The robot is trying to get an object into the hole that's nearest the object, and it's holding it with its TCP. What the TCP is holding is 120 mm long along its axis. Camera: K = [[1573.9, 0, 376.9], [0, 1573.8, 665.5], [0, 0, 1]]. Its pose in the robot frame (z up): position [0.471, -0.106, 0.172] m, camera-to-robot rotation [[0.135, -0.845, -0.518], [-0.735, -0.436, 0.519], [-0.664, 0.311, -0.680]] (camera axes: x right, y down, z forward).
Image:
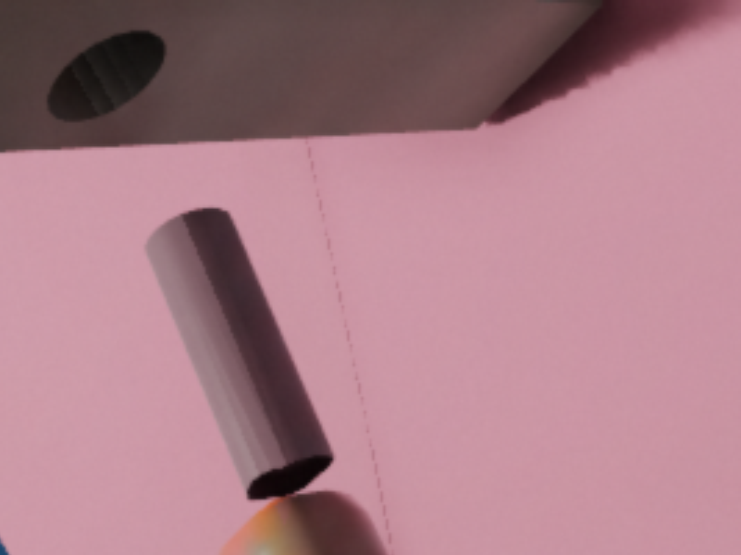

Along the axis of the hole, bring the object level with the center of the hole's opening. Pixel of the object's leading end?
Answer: (119, 114)
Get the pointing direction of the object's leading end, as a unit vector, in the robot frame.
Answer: [0.59, 0.79, -0.15]
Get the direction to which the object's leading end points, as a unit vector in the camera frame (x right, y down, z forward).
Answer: [-0.40, -0.89, 0.21]
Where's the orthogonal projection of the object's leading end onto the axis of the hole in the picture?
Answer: (179, 202)
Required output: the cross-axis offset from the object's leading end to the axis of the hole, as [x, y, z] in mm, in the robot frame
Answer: [4.5, -3.5, 4.7]
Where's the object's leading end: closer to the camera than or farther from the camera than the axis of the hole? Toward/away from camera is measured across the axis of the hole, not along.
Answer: farther
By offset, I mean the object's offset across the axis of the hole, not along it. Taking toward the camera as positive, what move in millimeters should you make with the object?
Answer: 7.4 mm
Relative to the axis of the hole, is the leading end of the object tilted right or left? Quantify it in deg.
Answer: right, 5.1°
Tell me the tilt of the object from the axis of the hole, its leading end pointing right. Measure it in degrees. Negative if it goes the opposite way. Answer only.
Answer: 5.1
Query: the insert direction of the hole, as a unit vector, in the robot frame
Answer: [0.62, 0.79, 0.00]
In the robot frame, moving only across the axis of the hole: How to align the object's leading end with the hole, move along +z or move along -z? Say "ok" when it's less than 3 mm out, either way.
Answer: +z
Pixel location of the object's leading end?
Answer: (188, 233)
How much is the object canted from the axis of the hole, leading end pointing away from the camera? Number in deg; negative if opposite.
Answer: 7.0
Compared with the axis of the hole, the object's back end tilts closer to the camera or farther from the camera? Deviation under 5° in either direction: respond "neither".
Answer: closer
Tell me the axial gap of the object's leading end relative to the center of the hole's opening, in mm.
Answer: 13.5 mm
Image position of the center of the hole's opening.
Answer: (107, 77)
